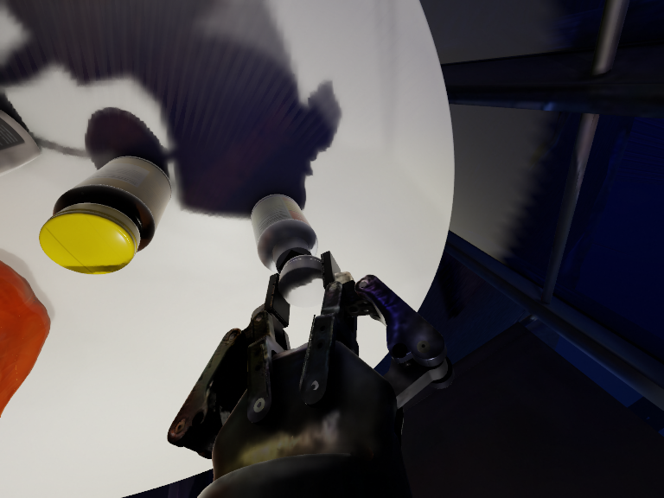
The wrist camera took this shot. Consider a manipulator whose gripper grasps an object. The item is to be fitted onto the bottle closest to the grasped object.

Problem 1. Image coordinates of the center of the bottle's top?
[295, 263]

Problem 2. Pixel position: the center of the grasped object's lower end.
[305, 274]

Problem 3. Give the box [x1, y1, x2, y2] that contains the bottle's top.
[275, 247, 313, 278]

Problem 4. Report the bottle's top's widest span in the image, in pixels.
38

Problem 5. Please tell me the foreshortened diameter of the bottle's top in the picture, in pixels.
30

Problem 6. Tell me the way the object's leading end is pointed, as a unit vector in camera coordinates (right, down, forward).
[-0.08, -0.54, 0.83]

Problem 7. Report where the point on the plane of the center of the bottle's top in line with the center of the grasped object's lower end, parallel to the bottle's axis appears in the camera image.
[299, 260]

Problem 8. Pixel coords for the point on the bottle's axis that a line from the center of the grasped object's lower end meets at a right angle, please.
[300, 277]

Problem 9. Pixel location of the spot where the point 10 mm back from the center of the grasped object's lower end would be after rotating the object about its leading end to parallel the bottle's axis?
[309, 282]

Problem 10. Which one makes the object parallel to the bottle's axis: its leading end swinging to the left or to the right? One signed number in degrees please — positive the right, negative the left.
-15

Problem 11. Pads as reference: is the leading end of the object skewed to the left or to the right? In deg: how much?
0°

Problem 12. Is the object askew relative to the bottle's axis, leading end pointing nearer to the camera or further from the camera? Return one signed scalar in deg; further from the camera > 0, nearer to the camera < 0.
4

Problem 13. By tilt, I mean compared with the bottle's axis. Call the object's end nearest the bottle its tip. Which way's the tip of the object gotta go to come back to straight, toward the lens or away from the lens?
Toward

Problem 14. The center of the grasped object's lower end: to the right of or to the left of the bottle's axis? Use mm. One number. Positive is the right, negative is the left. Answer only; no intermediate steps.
4.7
